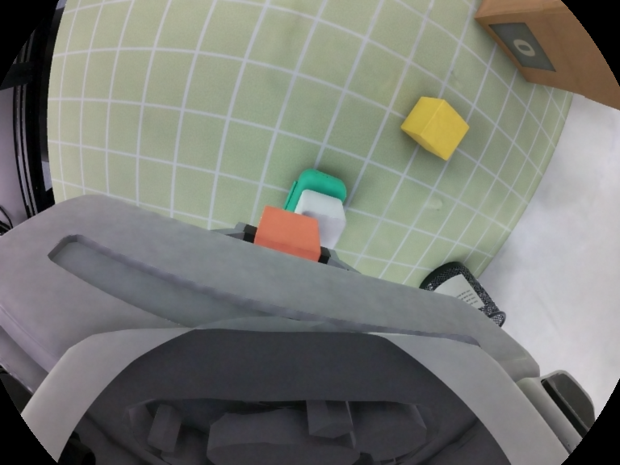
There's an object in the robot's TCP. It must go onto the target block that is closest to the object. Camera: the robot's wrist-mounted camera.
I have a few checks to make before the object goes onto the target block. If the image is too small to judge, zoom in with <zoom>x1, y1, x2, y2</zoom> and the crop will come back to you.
<zoom>190, 150, 370, 330</zoom>
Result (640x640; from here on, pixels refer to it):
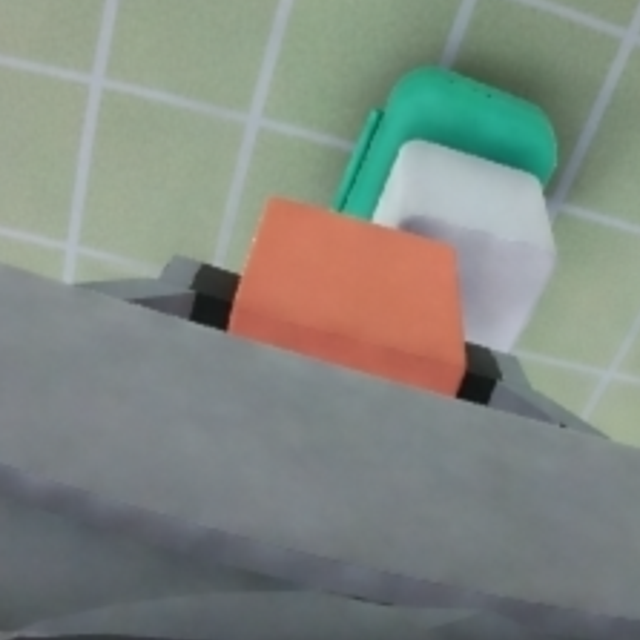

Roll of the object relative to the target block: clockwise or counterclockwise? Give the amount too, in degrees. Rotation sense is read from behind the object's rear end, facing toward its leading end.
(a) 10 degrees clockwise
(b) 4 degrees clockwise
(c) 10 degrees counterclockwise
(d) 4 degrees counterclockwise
d

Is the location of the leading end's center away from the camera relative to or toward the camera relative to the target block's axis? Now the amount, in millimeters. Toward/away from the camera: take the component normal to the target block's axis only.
5.8 mm toward

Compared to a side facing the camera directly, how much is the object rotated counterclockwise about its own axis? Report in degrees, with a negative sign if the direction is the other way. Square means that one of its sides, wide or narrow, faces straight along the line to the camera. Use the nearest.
-5

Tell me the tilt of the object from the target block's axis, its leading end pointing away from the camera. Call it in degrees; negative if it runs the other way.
1

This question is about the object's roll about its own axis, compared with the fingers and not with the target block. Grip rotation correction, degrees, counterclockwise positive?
-4°

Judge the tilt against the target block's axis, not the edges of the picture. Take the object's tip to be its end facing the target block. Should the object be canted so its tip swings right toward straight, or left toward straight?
Left

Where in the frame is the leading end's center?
(341, 299)

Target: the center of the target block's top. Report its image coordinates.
(453, 300)

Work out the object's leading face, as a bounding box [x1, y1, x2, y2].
[237, 194, 458, 390]

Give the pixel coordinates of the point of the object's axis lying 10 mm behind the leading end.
(335, 330)

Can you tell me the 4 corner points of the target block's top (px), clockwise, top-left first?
(401, 206), (565, 254), (499, 381), (346, 344)

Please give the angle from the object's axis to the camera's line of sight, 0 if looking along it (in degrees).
34

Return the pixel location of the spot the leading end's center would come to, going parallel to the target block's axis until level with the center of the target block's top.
(341, 286)

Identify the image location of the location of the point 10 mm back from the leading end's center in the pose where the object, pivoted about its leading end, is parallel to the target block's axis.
(341, 331)

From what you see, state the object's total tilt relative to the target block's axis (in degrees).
6
